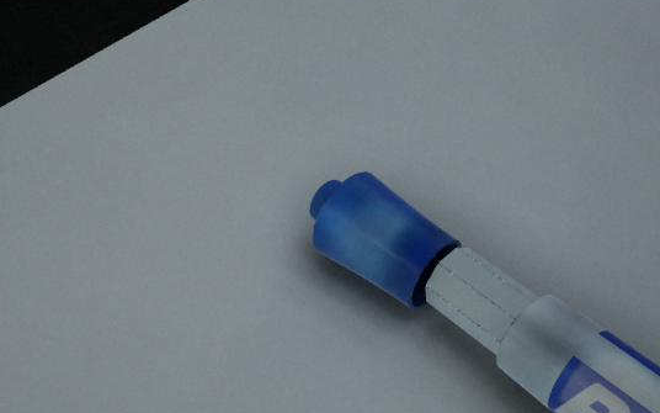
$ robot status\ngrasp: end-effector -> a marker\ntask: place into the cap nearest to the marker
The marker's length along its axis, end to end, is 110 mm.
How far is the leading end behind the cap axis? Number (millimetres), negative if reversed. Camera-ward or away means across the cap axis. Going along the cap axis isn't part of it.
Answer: -0.6
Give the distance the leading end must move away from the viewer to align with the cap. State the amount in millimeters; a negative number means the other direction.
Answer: 0.6
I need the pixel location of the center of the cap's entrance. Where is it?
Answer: [435, 275]
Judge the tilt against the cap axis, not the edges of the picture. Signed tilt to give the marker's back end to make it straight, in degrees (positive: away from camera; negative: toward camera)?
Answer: +5.9°
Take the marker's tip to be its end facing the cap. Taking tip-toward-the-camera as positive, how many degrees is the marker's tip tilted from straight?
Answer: -5.9 degrees
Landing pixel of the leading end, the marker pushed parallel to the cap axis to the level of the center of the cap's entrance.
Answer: [439, 268]
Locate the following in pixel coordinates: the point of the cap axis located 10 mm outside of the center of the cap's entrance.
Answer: [477, 304]
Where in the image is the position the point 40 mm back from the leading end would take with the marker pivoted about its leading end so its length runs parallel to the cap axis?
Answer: [632, 401]
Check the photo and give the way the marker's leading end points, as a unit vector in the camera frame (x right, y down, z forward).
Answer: [-0.66, -0.52, 0.53]
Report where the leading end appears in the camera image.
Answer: [447, 274]
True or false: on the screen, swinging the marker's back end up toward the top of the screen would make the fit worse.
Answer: False
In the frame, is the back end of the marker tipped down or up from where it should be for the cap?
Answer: down
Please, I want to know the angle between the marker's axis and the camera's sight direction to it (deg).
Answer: 65.3°
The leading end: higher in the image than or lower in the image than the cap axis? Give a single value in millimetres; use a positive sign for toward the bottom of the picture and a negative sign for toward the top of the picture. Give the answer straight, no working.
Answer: -1.4
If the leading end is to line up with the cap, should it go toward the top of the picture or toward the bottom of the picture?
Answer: Down
